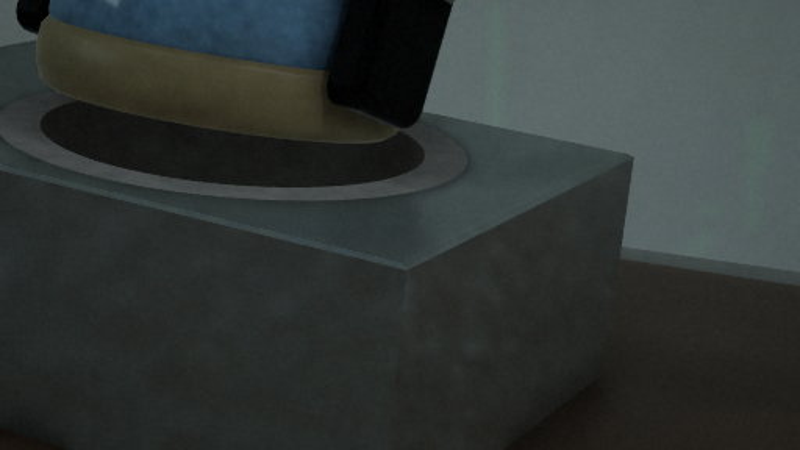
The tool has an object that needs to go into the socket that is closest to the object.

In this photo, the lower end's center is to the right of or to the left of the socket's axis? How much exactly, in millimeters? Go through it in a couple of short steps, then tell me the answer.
Lower end at (219, 109), socket at (234, 135)
Gap along the axis ≈ 4.0 mm
Pushed straight in, it lands at (217, 131)
Its miss has a component of 17.2 px to the left
Scale that way ≈ 5.77 px/mm
Offset = 17.2 / 5.77 = 3.0 mm
=> left, 3.0 mm
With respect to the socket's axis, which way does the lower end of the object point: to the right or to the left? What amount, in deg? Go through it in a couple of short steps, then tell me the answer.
Lower end at (219, 109)
10 mm back along its center line: (228, 52)
If it were straight, that would be at (223, 52)
The difference has a component of 4.3 px to the right
At about 5.81 px/mm, that's 4.3 / 5.81 = 0.7 mm
Its tail end leans asin(0.7 / 10) = 4° that way, so its lower end points to the left
=> left, 4 deg
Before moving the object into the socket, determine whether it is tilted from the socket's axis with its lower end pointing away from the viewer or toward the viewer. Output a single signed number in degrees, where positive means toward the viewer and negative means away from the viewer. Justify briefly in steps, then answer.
If it were straight, the object would be seen about 77° from end-on
It's seen about 84° from end-on
Its tail end leans 84 - 77 = 7° away from the viewer, so its lower end points toward the viewer
=> 7
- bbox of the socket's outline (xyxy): [41, 92, 424, 187]
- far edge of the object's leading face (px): (220, 90)
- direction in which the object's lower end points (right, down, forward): [-0.17, 0.97, 0.16]
